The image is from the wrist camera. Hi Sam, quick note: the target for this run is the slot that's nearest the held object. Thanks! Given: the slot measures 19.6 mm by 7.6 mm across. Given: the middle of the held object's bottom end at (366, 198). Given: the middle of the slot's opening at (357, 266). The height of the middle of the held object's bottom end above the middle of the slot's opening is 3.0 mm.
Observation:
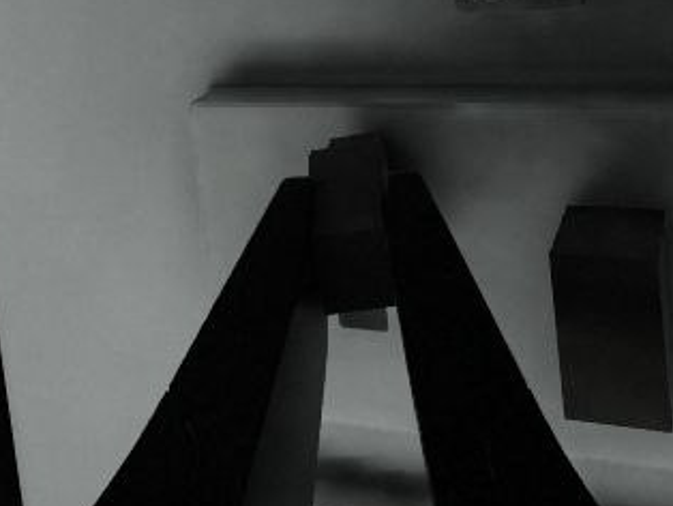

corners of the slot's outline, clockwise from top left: (325, 200), (374, 202), (389, 332), (339, 327)
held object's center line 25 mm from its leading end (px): (354, 269)
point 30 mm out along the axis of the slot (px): (280, 368)
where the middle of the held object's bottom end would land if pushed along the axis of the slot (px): (372, 190)

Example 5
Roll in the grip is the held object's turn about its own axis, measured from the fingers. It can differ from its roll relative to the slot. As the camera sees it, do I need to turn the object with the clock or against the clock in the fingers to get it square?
with

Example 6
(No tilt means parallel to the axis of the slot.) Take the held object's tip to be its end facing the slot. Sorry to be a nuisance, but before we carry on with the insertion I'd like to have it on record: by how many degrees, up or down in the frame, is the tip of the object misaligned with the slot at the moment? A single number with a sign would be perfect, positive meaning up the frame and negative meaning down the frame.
-3°

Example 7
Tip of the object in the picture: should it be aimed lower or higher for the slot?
higher

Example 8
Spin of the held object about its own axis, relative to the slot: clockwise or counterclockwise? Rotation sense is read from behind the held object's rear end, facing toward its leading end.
counterclockwise

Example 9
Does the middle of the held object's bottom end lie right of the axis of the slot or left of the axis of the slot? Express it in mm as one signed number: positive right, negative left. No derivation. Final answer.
2

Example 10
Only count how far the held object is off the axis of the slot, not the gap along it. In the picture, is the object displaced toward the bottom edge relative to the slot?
No

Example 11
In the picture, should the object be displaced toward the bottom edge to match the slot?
Yes
